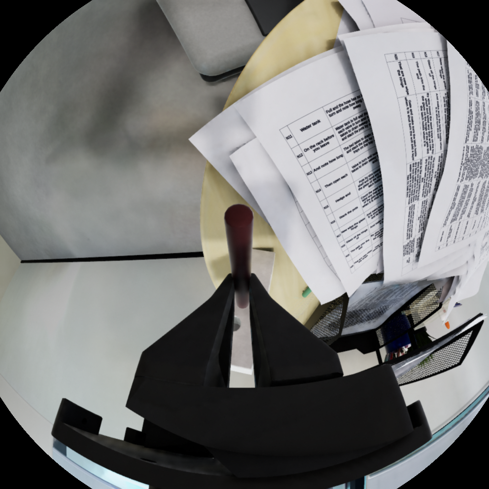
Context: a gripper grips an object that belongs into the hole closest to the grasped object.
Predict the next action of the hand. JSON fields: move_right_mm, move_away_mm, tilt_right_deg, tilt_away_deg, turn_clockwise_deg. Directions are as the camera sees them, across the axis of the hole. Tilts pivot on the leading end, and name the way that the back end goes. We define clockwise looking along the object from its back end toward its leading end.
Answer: {"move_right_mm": -10.2, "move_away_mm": -10.0, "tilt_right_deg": 0, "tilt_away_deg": 9, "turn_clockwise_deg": 0}
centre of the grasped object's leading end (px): (242, 301)
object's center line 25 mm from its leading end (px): (242, 290)
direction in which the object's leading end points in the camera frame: [0.01, 0.57, 0.82]
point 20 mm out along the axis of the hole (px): (230, 313)
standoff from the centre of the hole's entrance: 1.6 cm
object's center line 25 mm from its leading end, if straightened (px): (241, 284)
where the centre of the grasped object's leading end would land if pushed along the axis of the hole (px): (243, 310)
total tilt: 9°
